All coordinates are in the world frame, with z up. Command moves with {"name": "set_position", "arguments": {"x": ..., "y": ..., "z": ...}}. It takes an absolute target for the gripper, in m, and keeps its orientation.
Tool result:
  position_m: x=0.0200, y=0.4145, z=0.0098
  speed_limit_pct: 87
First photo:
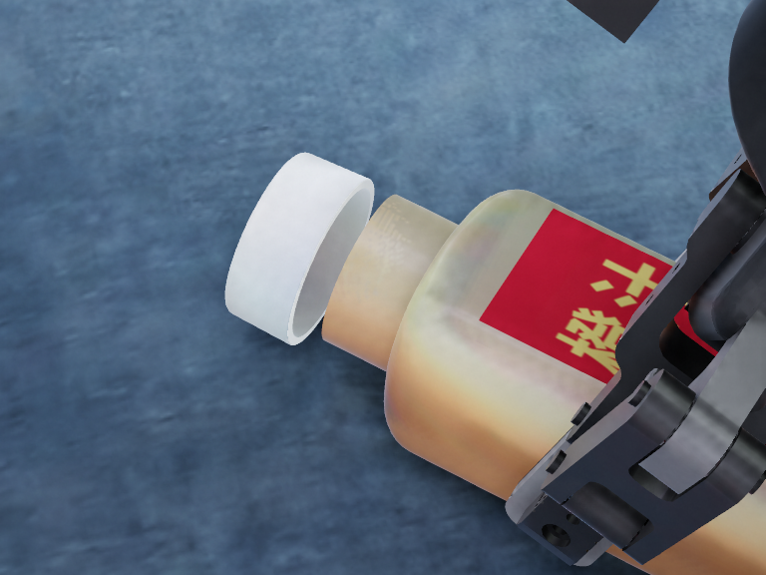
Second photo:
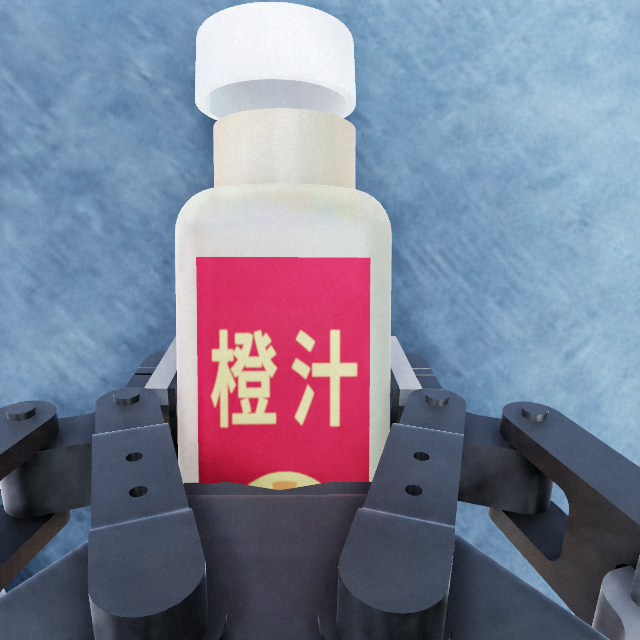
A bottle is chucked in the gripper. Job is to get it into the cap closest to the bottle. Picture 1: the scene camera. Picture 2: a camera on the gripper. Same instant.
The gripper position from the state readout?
x=0.0200, y=0.4145, z=0.0098
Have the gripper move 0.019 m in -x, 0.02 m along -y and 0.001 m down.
{"name": "set_position", "arguments": {"x": 0.0010, "y": 0.3945, "z": 0.0088}}
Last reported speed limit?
87%
